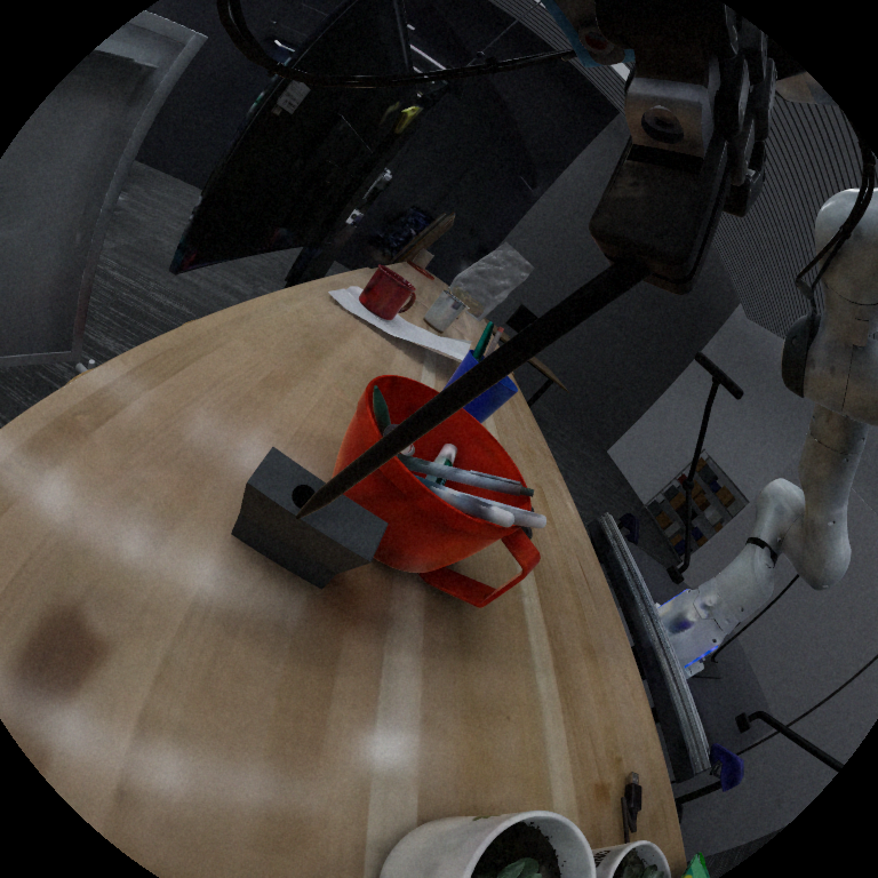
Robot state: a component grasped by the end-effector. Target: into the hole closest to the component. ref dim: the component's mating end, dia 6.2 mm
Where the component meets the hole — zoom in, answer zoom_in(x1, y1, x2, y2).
zoom_in(230, 470, 350, 590)
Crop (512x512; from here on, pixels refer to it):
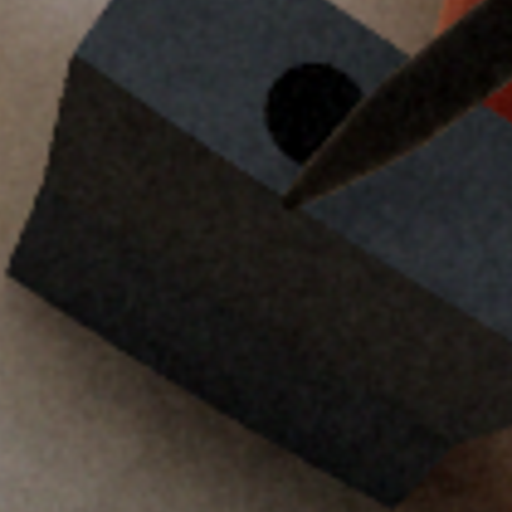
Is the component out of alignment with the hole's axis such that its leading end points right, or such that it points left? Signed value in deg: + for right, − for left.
-12
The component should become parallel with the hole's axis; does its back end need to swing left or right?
left
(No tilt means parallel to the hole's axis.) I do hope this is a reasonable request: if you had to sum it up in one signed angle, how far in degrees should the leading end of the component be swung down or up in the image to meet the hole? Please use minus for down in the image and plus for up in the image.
+9°
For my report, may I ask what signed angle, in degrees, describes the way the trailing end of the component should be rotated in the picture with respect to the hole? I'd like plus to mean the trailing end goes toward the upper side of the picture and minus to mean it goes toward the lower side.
-9°
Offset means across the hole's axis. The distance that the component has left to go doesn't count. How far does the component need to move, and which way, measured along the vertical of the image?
9.7 mm toward the top
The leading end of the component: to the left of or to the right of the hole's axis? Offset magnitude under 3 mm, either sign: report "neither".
neither
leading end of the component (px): (288, 202)
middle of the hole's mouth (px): (318, 115)
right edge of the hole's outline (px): (370, 128)
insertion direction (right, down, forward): [-0.54, 0.42, 0.73]
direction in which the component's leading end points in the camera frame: [-0.70, 0.48, 0.52]
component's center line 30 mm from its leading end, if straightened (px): (371, 106)
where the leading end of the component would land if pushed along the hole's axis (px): (283, 208)
